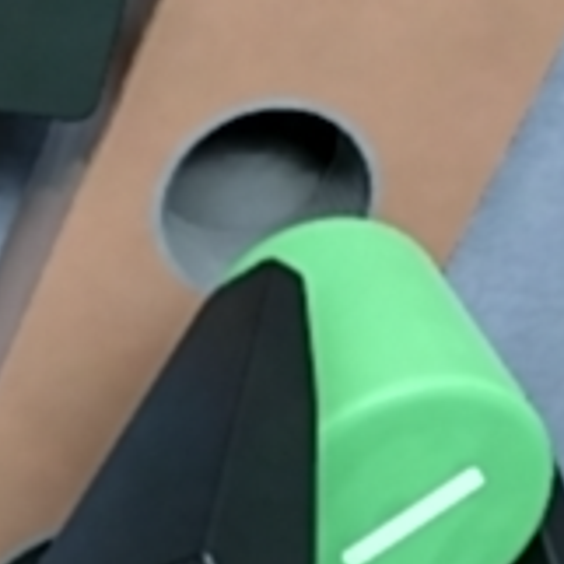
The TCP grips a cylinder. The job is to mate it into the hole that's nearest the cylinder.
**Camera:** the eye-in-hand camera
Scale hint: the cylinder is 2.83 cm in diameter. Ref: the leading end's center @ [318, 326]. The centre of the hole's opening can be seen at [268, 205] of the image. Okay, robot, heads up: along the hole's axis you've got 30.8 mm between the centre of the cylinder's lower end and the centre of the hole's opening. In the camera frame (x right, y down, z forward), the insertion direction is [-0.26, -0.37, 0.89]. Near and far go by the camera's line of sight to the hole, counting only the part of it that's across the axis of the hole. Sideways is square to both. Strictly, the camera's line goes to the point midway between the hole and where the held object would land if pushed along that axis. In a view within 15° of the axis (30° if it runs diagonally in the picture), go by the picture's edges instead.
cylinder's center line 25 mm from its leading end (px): [399, 490]
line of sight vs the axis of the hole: 34°
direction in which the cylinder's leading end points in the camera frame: [-0.28, -0.36, 0.89]
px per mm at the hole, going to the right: 7.5
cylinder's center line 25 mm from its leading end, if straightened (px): [393, 492]
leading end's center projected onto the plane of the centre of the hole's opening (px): [255, 186]
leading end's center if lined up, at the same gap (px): [333, 346]

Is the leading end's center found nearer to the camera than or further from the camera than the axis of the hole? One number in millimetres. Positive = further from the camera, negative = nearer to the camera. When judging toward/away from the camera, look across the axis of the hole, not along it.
-3.5

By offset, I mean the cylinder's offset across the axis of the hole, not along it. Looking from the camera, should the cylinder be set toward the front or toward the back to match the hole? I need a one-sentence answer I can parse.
It should be set toward the back.
